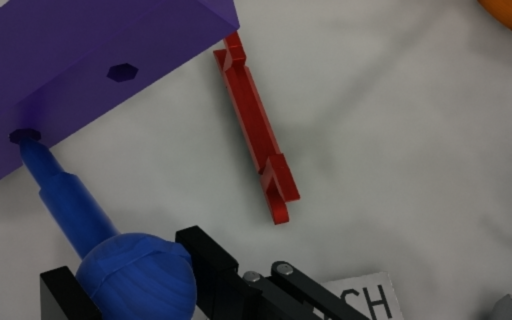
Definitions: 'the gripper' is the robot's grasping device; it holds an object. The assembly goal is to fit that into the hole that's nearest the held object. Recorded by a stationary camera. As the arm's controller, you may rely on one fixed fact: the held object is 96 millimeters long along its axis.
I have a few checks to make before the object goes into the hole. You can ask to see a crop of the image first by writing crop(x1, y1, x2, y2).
crop(0, 110, 120, 230)
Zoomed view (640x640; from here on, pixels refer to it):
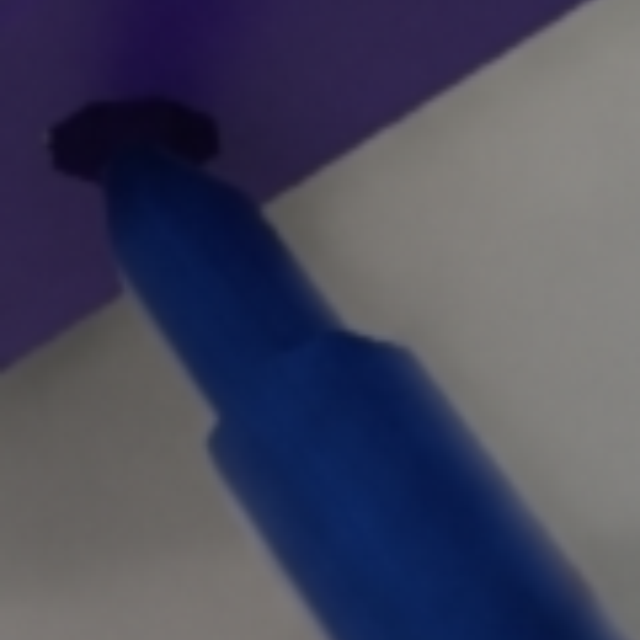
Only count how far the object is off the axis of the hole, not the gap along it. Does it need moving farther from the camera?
No.
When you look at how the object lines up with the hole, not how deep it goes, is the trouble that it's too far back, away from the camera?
Yes
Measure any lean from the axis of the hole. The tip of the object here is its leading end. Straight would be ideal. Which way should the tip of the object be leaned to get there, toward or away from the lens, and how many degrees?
Toward the lens, 23°
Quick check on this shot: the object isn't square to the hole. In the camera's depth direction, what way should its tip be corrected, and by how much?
Toward the camera, 23°
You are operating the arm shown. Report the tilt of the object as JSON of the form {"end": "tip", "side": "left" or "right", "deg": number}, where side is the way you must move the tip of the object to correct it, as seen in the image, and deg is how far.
{"end": "tip", "side": "right", "deg": 19}
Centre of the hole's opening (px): (133, 143)
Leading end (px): (132, 168)
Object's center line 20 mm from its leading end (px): (258, 343)
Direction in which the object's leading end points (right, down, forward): [-0.57, -0.55, 0.61]
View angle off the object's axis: 40°
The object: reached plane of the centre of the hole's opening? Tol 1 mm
Yes
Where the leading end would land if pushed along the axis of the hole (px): (131, 156)
